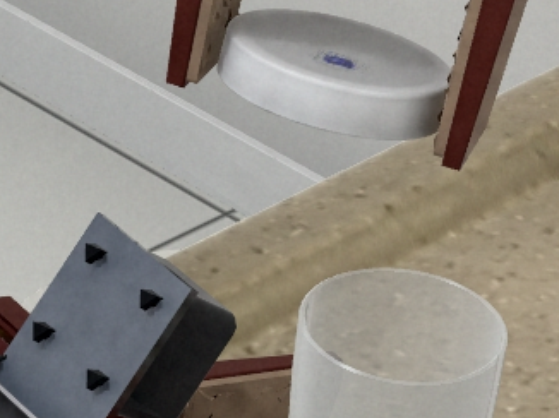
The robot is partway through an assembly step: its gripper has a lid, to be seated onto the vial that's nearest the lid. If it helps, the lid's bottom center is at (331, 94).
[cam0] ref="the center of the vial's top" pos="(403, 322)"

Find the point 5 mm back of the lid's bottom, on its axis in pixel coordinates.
(337, 69)
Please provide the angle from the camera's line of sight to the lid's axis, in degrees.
72
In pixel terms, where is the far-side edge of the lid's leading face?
(335, 59)
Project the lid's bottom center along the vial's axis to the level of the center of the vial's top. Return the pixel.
(311, 264)
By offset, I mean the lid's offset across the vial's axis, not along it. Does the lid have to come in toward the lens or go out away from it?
in
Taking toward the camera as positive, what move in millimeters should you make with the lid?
15.9 mm
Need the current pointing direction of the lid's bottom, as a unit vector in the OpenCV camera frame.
[-0.24, 0.91, 0.35]
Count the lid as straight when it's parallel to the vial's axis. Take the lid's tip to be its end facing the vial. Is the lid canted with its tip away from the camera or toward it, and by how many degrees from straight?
Tip toward the camera, 11°
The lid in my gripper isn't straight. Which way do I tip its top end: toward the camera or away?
Toward the camera.
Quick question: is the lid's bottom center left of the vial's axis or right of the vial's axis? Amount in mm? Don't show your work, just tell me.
18.9 mm left
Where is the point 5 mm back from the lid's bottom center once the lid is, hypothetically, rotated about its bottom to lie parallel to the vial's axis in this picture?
(334, 71)
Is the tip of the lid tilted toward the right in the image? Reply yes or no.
no
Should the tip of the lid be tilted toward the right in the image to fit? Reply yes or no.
yes
